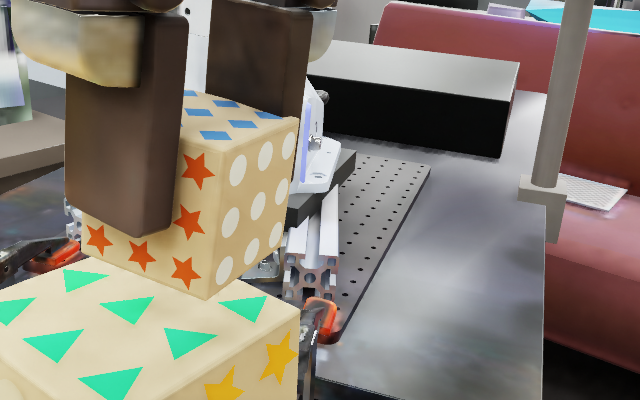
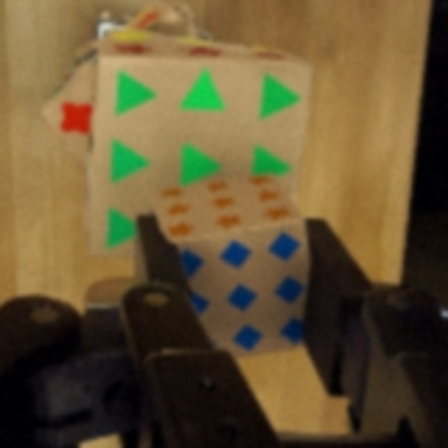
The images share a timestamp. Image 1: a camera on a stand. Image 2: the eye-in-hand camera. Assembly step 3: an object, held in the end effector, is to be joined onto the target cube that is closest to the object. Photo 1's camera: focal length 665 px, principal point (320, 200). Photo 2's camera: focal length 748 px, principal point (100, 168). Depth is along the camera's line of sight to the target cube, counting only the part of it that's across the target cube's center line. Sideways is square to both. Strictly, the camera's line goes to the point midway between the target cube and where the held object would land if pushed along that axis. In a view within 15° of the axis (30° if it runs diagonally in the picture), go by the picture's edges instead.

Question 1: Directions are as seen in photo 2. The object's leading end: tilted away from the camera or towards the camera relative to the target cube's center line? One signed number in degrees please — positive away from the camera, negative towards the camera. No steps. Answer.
-4.4

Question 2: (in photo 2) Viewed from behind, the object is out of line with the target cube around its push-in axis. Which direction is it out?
Counterclockwise

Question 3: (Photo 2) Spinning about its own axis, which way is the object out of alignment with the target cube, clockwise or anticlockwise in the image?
It's out anticlockwise.

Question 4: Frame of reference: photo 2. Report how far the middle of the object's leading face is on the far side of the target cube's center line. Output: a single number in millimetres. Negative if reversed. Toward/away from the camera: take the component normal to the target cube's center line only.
+14.2

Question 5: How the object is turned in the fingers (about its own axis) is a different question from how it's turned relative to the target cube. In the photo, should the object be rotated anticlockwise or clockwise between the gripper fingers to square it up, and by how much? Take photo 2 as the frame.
It should be rotated 11.0° clockwise between the fingers.

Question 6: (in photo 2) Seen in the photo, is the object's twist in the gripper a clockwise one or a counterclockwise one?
It's a counterclockwise twist.
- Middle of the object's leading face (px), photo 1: (186, 250)
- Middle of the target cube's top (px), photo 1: (128, 306)
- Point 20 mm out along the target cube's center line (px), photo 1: (125, 224)
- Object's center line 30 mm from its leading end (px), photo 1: (197, 112)
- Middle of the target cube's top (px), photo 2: (196, 164)
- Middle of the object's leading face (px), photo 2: (219, 235)
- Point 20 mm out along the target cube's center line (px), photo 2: (204, 186)
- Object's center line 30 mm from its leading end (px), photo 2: (241, 296)
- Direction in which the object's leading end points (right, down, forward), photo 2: [-0.01, -0.33, 0.94]
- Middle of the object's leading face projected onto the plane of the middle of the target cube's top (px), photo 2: (211, 213)
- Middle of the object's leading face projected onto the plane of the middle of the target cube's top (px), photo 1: (186, 319)
